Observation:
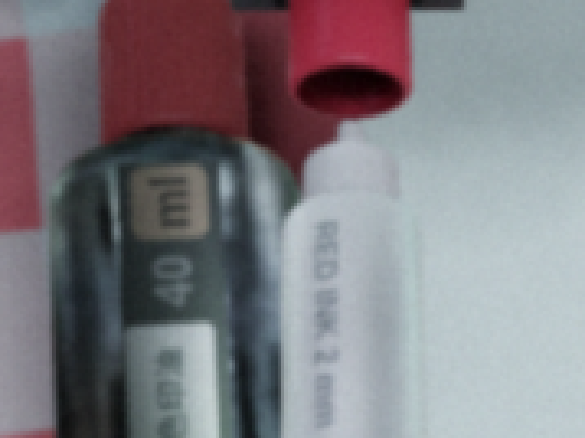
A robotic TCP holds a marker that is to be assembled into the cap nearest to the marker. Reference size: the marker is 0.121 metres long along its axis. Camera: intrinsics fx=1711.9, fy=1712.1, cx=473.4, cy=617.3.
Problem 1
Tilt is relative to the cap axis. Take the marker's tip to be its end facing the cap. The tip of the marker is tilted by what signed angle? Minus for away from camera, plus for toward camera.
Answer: -14°
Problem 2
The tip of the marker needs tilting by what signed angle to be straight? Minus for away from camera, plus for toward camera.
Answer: +14°
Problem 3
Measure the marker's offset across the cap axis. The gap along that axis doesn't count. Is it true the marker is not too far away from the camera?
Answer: Yes
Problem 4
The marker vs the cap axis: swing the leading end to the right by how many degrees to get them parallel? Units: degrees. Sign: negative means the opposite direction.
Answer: 0
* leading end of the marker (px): (350, 122)
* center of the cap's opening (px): (350, 92)
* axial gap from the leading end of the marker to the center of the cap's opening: 4.6 mm
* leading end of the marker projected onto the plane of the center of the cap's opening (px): (349, 83)
